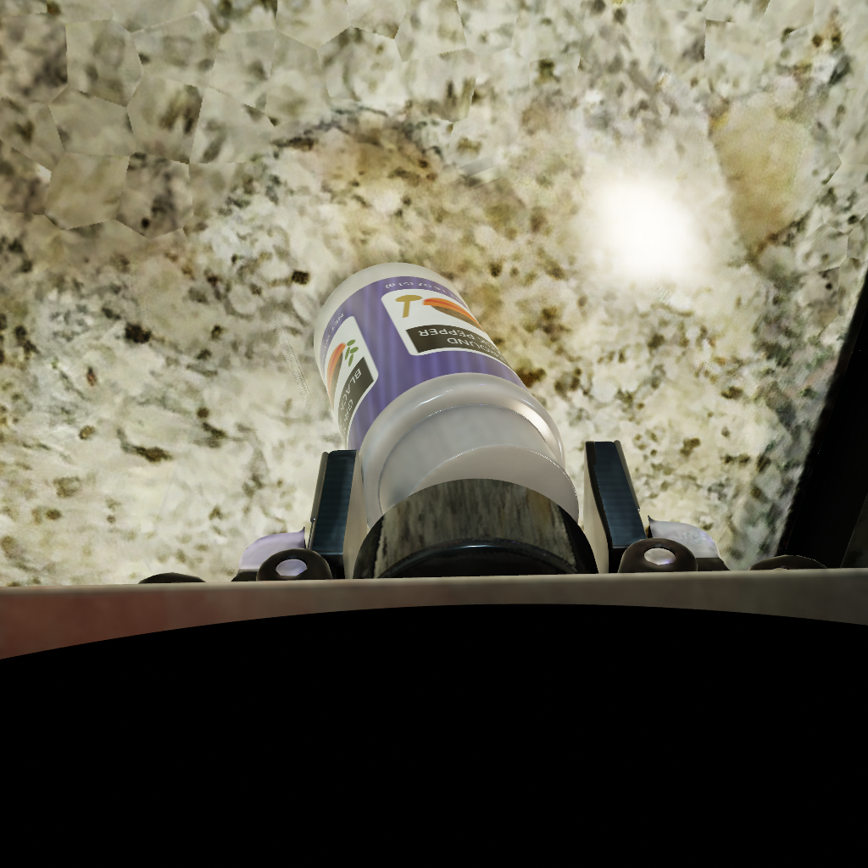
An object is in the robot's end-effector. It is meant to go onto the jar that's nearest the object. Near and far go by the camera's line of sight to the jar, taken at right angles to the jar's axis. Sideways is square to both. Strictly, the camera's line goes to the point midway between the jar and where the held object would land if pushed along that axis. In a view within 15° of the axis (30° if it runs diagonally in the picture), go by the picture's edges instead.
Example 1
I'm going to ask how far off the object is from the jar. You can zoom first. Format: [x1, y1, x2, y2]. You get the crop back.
[240, 390, 640, 790]
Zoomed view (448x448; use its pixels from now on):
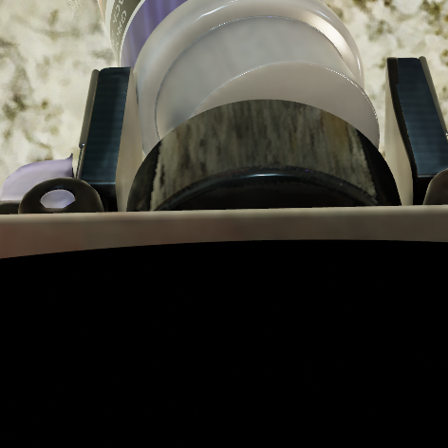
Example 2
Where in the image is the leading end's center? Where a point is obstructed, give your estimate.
[263, 220]
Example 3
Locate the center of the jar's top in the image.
[279, 156]
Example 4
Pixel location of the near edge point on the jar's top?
[241, 73]
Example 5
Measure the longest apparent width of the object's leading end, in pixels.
274
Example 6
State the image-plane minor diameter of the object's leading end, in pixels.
231
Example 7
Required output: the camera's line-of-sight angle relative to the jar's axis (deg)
37
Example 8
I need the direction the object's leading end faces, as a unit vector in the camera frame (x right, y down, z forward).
[0.00, -0.41, 0.91]
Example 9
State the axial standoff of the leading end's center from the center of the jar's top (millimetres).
19.4
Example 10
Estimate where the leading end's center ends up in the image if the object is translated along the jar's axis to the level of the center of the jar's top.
[235, 156]
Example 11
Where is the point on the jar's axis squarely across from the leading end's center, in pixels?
[311, 219]
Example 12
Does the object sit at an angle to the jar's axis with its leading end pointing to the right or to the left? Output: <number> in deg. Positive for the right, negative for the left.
+11
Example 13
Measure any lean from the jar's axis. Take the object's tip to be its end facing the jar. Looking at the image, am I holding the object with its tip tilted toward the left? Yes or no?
No
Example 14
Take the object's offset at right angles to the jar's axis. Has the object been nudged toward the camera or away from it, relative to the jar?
Toward it
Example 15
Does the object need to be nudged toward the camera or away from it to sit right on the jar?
Away from it
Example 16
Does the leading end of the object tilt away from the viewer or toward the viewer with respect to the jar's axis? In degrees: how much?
8° away
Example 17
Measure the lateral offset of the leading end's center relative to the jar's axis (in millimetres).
8.3
